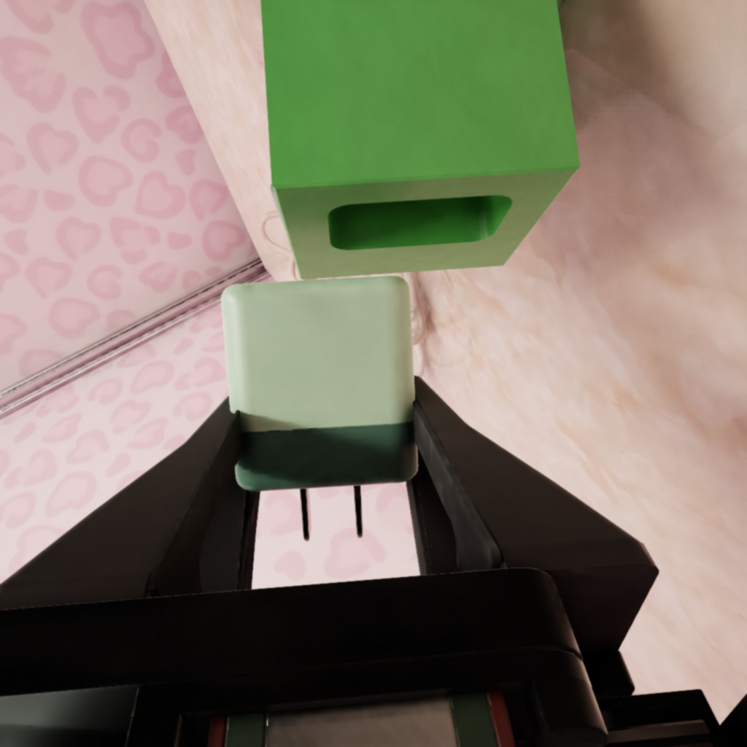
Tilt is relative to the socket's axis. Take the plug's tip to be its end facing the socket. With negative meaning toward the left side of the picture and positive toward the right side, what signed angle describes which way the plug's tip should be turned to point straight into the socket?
-2°
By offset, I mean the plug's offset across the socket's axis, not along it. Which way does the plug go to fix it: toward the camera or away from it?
Away from the camera, 4.0 mm.
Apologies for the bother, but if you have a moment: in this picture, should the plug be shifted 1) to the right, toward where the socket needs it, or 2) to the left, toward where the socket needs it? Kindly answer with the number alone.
1
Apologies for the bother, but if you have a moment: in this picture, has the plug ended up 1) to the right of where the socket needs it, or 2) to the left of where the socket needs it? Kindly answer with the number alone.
2
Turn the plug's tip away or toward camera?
away
